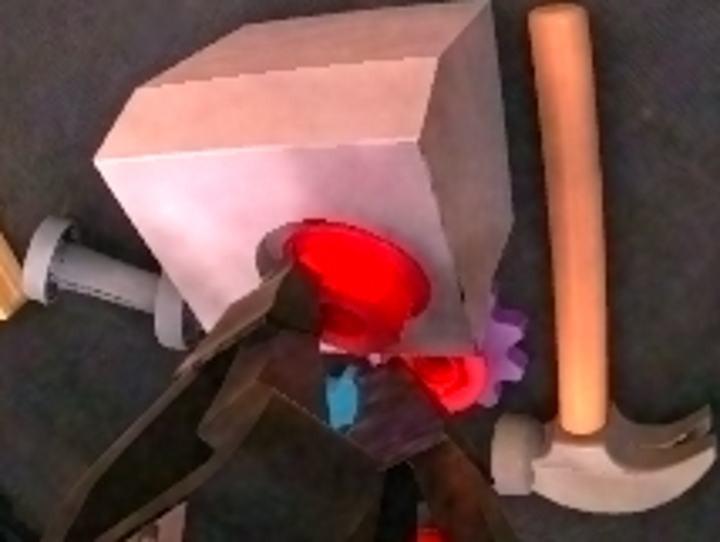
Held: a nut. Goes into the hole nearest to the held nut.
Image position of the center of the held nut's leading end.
[356, 273]

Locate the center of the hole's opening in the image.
[337, 278]

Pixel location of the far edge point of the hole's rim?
[325, 323]

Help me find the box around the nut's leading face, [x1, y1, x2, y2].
[282, 222, 432, 317]

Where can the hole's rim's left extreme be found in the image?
[255, 254]

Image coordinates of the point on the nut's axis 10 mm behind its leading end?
[342, 310]

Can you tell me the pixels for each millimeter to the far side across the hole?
2.6

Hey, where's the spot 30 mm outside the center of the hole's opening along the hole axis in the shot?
[304, 391]

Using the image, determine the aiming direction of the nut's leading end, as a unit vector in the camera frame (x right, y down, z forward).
[0.32, -0.82, 0.48]

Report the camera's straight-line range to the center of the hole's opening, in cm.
18.5 cm

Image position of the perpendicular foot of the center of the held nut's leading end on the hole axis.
[336, 284]

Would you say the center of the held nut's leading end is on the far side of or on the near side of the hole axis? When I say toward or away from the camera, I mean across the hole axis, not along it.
near side

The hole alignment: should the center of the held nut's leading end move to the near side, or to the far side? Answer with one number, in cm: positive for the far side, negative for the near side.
0.6

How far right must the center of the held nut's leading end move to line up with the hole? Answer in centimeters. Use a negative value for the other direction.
-0.4

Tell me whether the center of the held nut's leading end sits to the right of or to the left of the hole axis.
right

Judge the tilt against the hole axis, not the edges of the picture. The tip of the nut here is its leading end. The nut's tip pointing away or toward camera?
toward

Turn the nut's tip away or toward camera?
away

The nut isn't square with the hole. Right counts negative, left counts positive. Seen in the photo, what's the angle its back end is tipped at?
4°
